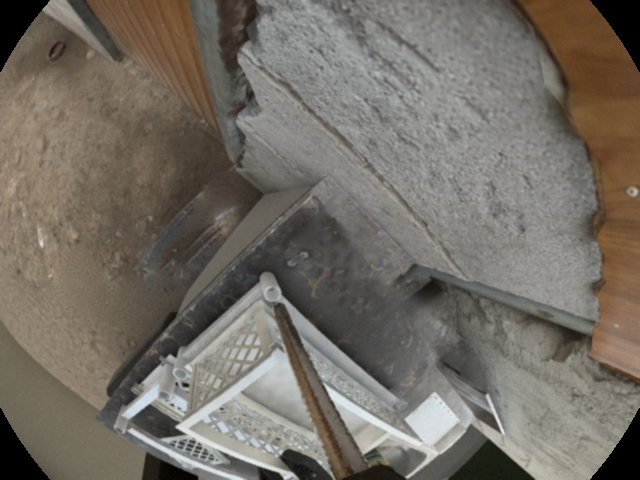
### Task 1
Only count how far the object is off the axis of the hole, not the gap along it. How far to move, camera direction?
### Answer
6.5 mm toward the camera.

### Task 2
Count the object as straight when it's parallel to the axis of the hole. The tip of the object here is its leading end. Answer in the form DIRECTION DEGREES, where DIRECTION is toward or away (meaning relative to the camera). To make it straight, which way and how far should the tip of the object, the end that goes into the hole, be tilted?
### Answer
toward 3

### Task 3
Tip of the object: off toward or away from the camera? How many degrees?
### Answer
Away, 3°
